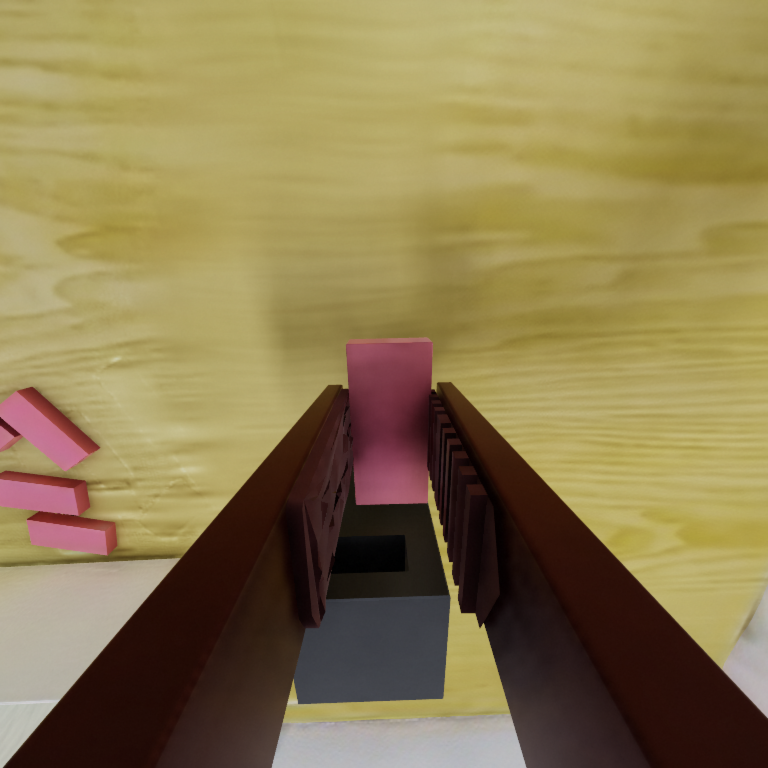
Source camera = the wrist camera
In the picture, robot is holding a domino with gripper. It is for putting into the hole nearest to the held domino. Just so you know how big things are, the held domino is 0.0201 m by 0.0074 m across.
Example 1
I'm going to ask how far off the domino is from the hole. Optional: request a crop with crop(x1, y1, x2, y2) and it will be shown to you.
crop(180, 310, 590, 720)
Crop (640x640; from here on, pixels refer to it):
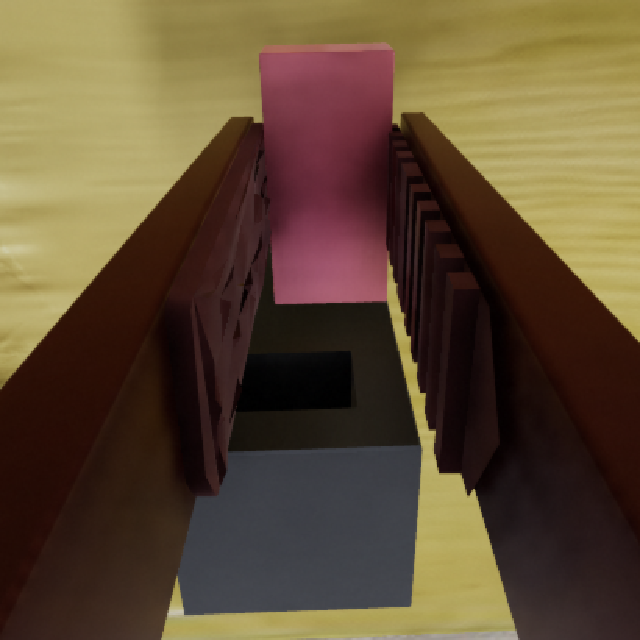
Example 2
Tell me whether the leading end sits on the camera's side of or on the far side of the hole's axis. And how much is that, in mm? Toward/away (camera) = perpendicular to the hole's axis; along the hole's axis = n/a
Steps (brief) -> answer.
Leading end at (330, 289), hole at (287, 379)
Gap along the axis ≈ 14.5 mm
Pushed straight in, it lands at (331, 351)
Its miss has a component of 26.0 px away from the camera
Scale that way ≈ 4.45 px/mm
Offset = 26.0 / 4.45 = 5.8 mm
Answer: 5.8 mm to the far side
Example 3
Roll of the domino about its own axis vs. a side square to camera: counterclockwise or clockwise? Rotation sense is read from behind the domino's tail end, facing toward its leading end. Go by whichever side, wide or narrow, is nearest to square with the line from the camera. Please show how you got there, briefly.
Across its leading end, its midline runs from (276, 291) to (383, 288)
Square to the camera, that would run from (276, 290) to (384, 289)
So it's rolled about 2° counterclockwise
Answer: counterclockwise
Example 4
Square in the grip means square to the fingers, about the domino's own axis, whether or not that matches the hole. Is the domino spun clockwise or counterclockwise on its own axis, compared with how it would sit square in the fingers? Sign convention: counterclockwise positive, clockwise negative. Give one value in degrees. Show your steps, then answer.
Across its leading end, its midline runs from (276, 291) to (383, 288)
Square in the fingers, that would run from (276, 290) to (384, 289)
So it's rolled about 1° counterclockwise
Answer: 1
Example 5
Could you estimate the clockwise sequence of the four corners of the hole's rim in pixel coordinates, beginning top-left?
(225, 354), (351, 350), (357, 407), (213, 412)
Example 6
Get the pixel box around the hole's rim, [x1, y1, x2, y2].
[213, 350, 357, 412]
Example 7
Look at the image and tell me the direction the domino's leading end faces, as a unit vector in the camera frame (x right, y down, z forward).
[0.02, 0.95, 0.31]
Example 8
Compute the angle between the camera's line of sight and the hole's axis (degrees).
41
